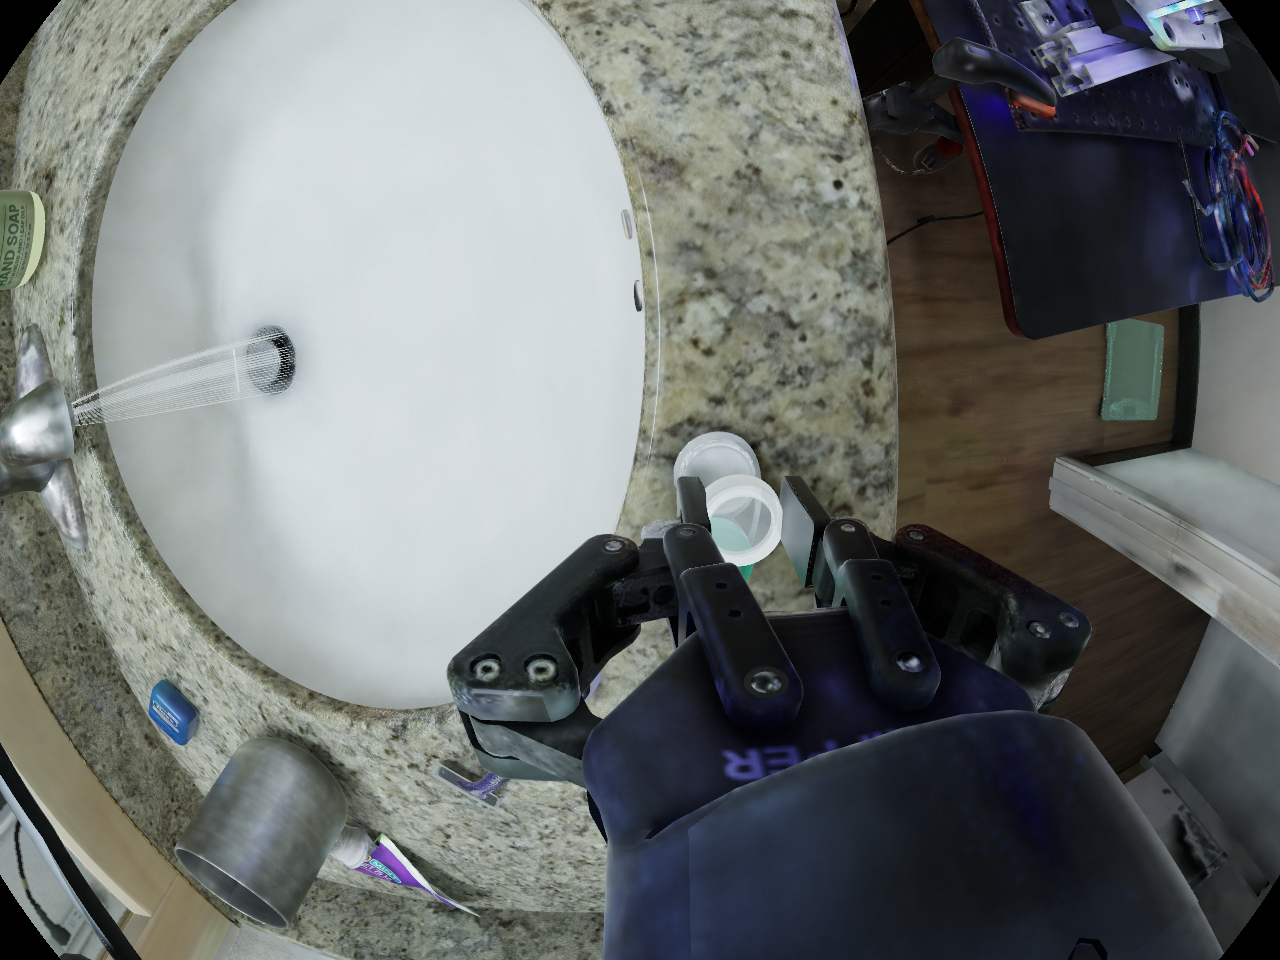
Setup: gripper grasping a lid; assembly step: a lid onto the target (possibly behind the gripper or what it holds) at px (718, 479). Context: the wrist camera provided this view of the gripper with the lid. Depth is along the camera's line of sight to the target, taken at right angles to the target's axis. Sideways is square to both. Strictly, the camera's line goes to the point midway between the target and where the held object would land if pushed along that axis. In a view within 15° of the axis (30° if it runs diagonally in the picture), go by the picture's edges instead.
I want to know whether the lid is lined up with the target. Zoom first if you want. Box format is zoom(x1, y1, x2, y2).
zoom(600, 370, 850, 620)
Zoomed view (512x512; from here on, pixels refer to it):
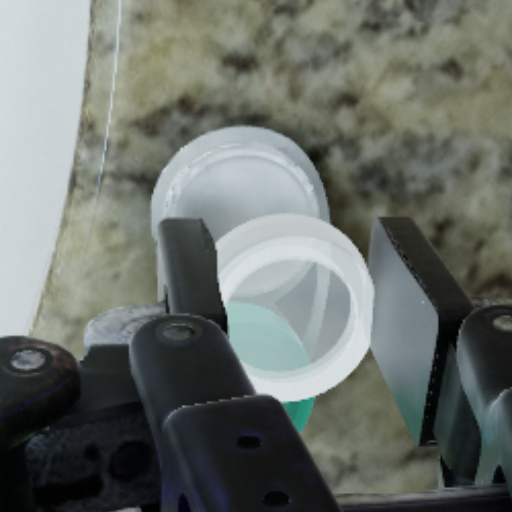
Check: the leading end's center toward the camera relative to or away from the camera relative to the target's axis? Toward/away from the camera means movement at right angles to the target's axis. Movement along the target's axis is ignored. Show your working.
Leading end at (280, 301), target at (243, 224)
Gap along the axis ≈ 6.5 mm
Pushed straight on, it lands at (274, 287)
Its miss has a component of 70.3 px away from the camera
Scale that way ≈ 5.33 px/mm
Offset = 70.3 / 5.33 = 13.2 mm
Final answer: away
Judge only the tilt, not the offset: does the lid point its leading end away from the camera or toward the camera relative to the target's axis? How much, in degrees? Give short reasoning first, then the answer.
If it were straight, the lid would be seen about 24° from end-on
It's seen about 25° from end-on
Its back end leans 25 - 24 = 1° away from the camera, so its leading end points toward the camera
Final answer: toward, 1 deg
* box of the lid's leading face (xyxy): [188, 213, 370, 384]
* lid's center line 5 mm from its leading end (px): (285, 313)
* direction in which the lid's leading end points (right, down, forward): [0.00, -0.32, 0.95]
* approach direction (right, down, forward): [0.00, -0.31, 0.95]
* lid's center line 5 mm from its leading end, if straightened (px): (285, 313)
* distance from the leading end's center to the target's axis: 13.2 mm
